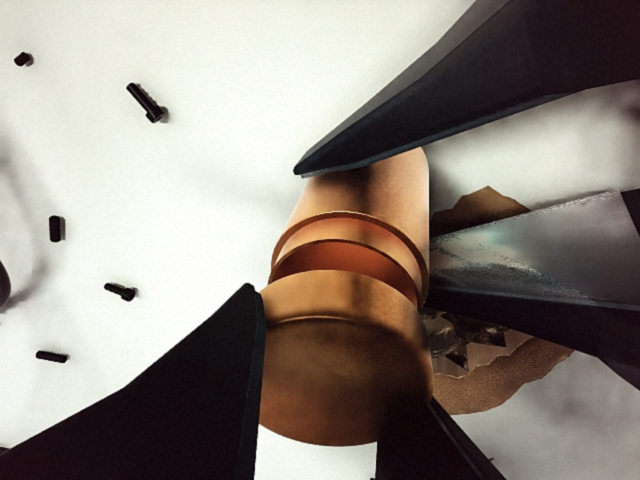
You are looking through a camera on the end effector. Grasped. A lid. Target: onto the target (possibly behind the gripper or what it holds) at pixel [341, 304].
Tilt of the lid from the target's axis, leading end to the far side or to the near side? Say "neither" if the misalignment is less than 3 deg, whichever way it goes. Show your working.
If it were straight, the lid would be seen about 47° from end-on
It's seen about 48° from end-on
Its back end leans 48 - 47 = 1° to the far side, so its leading end points to the near side
Answer: neither
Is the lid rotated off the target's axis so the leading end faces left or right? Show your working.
Leading end at (331,342)
10 mm back along its center line: (328,389)
If it were straight, that would be at (321,387)
The difference has a component of 7.7 px right
At about 6.26 px/mm, that's 7.7 / 6.26 = 1.2 mm
Its back end leans asin(1.2 / 10) = 7° that way, so its leading end points left
Answer: left
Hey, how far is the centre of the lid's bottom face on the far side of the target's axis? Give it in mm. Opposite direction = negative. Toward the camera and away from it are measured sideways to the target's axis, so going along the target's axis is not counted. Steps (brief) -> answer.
Leading end at (331,342), target at (341,304)
Gap along the axis ≈ 10.0 mm
Pushed straight on, it lands at (340,305)
Its miss has a component of 1.3 px to the far side
Scale that way ≈ 3.82 px/mm
Offset = 1.3 / 3.82 = 0.3 mm
Answer: +0.3
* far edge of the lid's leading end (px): (318,398)
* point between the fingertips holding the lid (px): (327,344)
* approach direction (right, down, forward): [0.19, -0.54, 0.82]
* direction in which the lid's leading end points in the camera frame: [0.08, -0.57, 0.82]
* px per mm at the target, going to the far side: 3.8
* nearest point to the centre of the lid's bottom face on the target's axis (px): (332,341)
